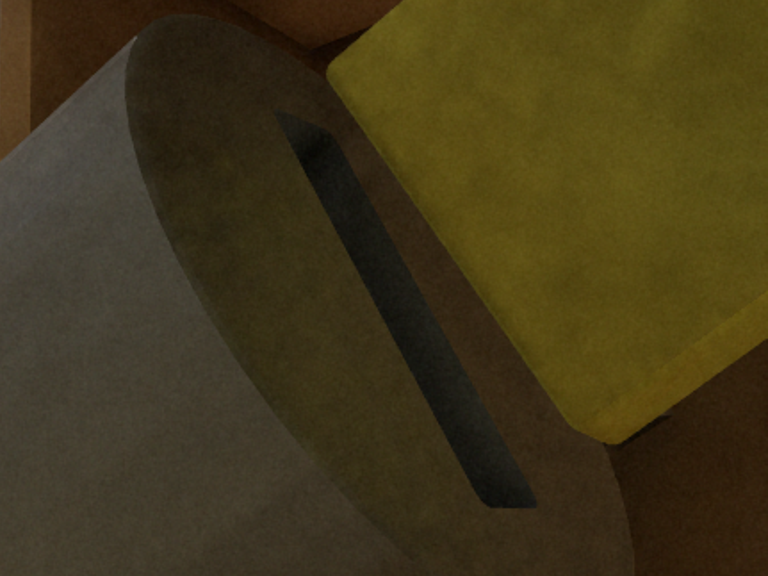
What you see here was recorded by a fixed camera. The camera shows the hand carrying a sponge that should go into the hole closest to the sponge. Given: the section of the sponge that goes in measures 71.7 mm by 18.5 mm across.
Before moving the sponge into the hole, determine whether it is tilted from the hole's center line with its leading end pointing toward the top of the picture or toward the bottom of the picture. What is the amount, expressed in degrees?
1° down

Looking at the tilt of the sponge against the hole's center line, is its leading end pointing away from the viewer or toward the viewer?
Toward

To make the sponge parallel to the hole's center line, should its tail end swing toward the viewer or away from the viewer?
Toward

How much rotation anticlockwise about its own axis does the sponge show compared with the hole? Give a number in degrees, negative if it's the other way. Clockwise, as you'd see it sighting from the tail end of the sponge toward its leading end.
-1

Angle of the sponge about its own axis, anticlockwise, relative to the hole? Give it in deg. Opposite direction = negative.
-1
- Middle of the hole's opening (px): (398, 298)
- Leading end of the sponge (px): (456, 250)
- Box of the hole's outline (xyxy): [267, 104, 542, 510]
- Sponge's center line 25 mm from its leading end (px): (590, 144)
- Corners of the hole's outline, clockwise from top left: (267, 104), (331, 131), (542, 510), (483, 506)
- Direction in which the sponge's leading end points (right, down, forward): [-0.74, 0.63, 0.25]
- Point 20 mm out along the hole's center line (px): (501, 221)
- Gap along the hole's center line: 11.5 mm
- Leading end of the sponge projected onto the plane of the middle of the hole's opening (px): (397, 294)
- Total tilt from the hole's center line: 9°
